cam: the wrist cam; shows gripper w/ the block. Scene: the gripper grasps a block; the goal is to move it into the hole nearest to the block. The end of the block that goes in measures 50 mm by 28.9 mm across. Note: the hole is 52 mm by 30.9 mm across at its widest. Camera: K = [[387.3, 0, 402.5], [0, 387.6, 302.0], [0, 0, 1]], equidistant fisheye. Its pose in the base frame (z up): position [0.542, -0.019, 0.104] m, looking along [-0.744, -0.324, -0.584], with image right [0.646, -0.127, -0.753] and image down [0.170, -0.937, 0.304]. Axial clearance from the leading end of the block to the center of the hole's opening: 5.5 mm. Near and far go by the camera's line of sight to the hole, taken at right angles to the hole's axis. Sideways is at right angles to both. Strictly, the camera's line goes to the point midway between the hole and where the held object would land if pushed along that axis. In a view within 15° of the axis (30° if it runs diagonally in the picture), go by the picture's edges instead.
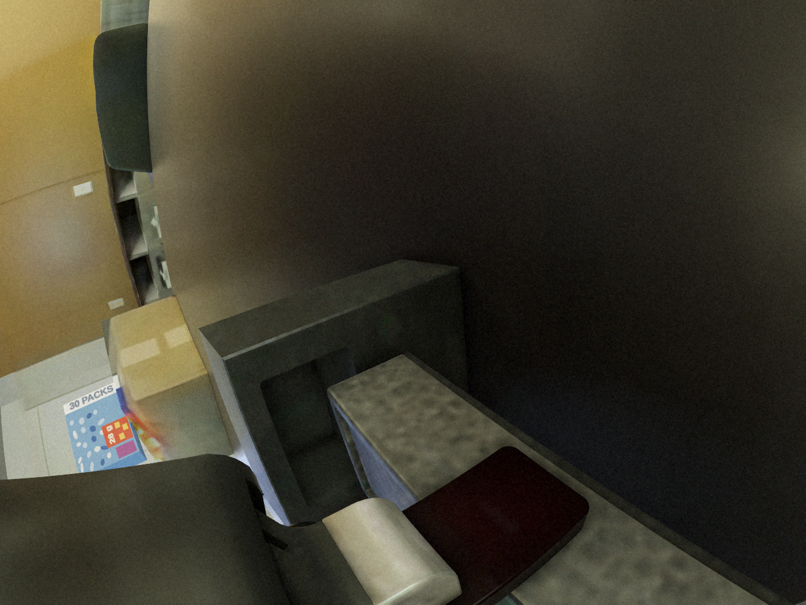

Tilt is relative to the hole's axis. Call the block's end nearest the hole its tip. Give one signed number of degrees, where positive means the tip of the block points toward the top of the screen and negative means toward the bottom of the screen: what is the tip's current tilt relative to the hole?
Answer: 10
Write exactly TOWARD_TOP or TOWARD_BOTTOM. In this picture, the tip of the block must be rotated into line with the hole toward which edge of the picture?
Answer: TOWARD_BOTTOM
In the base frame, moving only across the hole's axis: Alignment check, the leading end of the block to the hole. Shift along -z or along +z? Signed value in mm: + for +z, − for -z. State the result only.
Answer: 17
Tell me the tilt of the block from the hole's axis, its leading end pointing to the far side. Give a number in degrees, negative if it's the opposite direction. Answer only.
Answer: 1
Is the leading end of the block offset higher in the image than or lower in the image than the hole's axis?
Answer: higher
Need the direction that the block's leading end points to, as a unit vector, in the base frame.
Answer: [-0.98, 0.08, -0.16]
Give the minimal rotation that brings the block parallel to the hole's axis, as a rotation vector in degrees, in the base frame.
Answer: [0, 9, 5]
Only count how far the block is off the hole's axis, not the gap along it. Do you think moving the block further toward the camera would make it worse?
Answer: No
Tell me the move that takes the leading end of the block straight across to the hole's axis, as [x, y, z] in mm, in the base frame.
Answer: [0.0, 4.0, 17.5]
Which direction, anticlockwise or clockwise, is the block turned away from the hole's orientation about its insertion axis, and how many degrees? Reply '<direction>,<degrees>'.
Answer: anticlockwise,4
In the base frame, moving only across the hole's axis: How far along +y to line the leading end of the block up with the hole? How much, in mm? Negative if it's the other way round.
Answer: 4
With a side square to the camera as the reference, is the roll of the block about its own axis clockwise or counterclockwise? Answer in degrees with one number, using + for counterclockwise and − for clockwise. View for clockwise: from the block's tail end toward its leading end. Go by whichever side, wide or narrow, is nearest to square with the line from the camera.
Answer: -21
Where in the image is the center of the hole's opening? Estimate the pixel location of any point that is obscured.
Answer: (326, 433)
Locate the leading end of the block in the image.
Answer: (381, 425)
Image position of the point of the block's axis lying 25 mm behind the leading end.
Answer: (424, 470)
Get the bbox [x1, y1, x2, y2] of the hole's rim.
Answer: [258, 343, 377, 510]
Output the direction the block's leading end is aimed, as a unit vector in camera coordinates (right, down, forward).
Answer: [-0.53, -0.29, 0.80]
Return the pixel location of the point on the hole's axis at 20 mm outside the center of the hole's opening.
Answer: (362, 463)
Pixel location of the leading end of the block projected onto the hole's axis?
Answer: (335, 441)
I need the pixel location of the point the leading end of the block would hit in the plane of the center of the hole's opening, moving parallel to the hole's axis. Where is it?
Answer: (371, 419)
